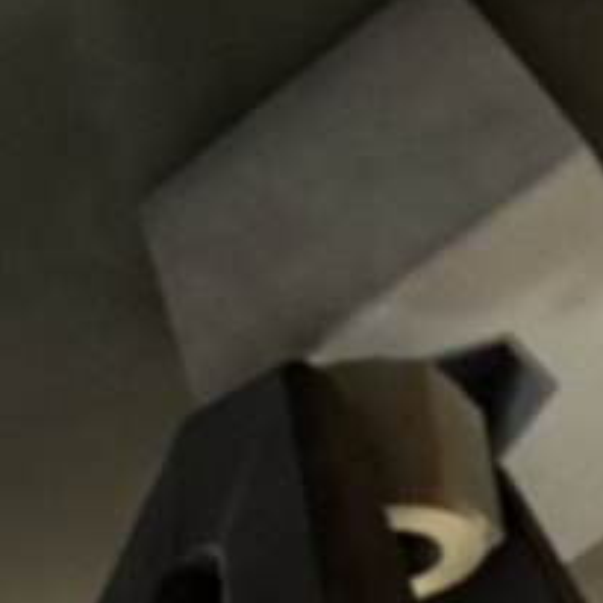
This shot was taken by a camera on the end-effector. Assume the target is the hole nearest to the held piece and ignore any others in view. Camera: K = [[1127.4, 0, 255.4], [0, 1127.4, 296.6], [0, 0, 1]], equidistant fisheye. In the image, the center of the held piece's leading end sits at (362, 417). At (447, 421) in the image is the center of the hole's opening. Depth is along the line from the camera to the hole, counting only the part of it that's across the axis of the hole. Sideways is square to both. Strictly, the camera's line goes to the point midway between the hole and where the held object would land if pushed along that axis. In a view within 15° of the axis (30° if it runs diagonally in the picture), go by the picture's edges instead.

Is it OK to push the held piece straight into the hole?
Not yet. Swing the held piece's back end 14 deg right, pivoting on its leading end. Shift the held piece 0.68 cm right and 1.57 cm away from the camera. Then guide it straight in.

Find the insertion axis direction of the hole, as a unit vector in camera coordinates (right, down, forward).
[-0.25, -0.67, 0.70]

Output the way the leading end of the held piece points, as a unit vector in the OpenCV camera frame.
[-0.04, -0.76, 0.64]

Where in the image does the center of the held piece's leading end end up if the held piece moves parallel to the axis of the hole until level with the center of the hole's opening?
(337, 358)
